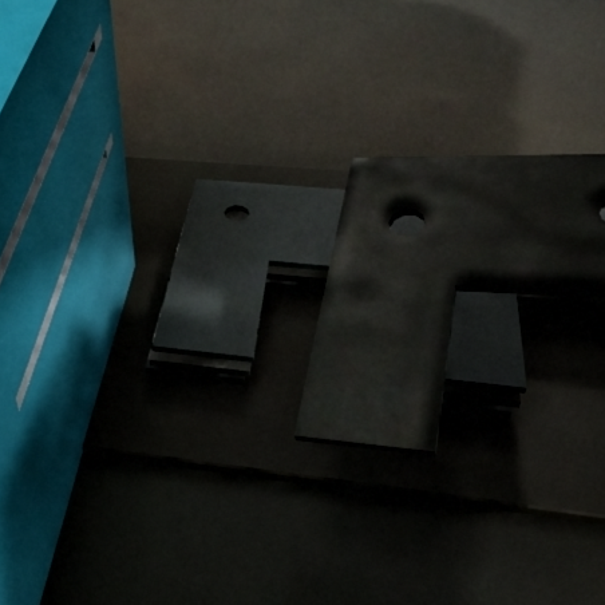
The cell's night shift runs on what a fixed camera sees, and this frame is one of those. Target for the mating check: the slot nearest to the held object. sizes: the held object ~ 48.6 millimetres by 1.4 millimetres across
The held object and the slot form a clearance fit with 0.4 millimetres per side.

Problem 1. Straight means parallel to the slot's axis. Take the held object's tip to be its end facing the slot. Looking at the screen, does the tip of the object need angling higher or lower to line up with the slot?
Higher
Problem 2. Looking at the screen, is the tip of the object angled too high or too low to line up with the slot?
Too low
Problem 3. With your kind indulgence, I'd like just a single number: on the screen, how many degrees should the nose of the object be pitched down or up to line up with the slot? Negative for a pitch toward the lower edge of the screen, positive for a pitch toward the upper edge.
+3°
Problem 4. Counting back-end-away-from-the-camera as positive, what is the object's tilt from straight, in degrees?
-14 degrees
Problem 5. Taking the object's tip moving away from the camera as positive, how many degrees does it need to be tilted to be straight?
-14°
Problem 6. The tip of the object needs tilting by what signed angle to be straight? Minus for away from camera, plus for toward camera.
+14°
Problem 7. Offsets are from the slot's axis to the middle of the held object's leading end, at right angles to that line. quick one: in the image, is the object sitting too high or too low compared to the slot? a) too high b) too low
b
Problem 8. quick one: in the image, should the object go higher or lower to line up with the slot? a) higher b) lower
a
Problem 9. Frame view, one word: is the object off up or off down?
down
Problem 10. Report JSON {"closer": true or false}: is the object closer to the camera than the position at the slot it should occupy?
{"closer": false}
